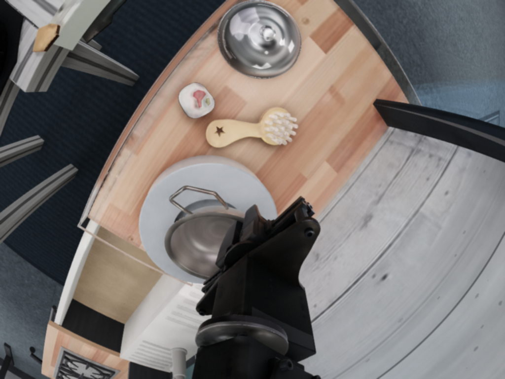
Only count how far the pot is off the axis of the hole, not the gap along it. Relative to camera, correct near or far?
Far
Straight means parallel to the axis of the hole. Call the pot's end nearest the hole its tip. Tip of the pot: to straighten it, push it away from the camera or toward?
Away
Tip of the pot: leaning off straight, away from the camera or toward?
Toward
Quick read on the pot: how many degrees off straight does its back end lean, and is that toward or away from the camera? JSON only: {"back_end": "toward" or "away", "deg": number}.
{"back_end": "away", "deg": 12.9}
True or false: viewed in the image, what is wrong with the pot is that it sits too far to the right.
True
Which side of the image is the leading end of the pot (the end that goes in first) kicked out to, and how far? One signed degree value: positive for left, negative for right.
-13.6°
